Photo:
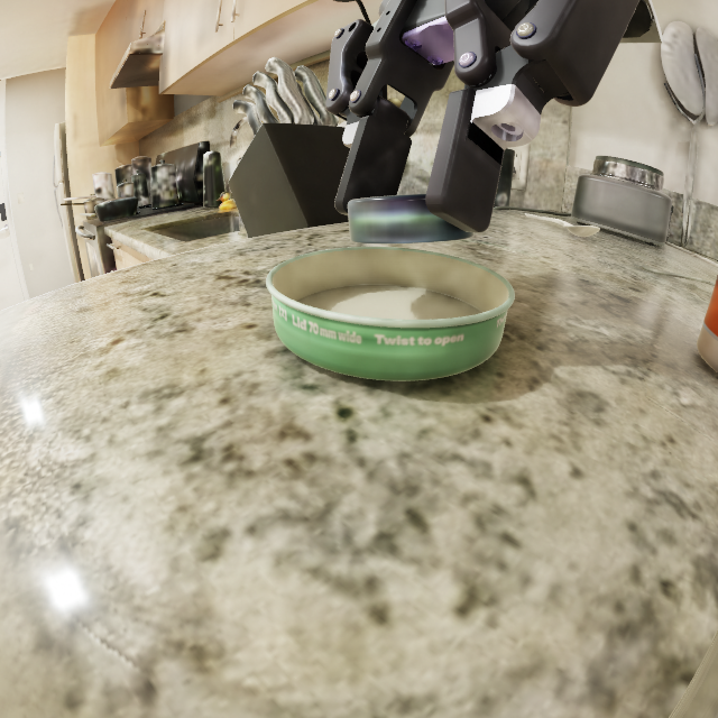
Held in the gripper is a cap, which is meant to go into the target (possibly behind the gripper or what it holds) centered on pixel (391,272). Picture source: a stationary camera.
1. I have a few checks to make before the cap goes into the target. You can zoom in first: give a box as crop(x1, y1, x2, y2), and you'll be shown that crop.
crop(250, 20, 640, 410)
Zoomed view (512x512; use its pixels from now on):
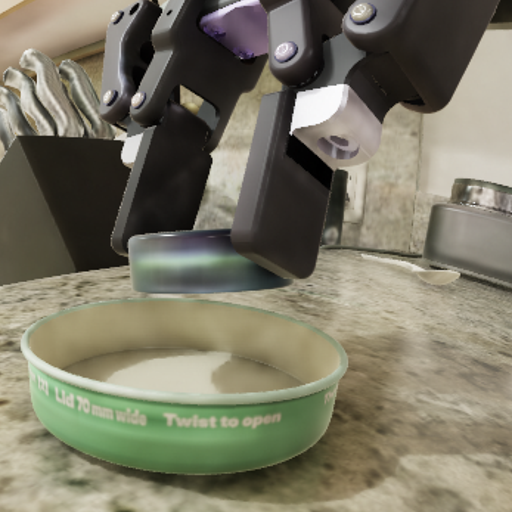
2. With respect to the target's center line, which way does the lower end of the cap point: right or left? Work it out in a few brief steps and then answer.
Lower end at (213, 285)
10 mm back along its center line: (210, 245)
If it were straight, that would be at (215, 245)
The difference has a component of 4.9 px left
At about 4.13 px/mm, that's 4.9 / 4.13 = 1.2 mm
Its rear end leans asin(1.2 / 10) = 7° that way, so its lower end points right
Answer: Right
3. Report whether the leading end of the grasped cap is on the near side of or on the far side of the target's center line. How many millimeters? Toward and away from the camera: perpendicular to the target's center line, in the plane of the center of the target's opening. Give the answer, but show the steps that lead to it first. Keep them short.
Lower end at (213, 285), target at (185, 331)
Gap along the axis ≈ 8.6 mm
Pushed straight in, it lands at (211, 318)
Its miss has a component of 15.1 px to the far side
Scale that way ≈ 1.07 px/mm
Offset = 15.1 / 1.07 = 14.1 mm
Answer: Far side, 14.1 mm
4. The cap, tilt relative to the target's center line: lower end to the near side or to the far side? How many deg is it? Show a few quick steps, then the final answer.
If it were straight, the cap would be seen about 80° from end-on
It's seen about 85° from end-on
Its rear end leans 85 - 80 = 5° to the far side, so its lower end points to the near side
Answer: Near side, 5 degrees
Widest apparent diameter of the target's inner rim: 314 px
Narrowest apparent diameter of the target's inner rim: 92 px
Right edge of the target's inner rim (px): (336, 345)
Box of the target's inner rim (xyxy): [28, 298, 341, 392]
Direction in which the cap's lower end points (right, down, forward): [0.09, 0.91, 0.40]
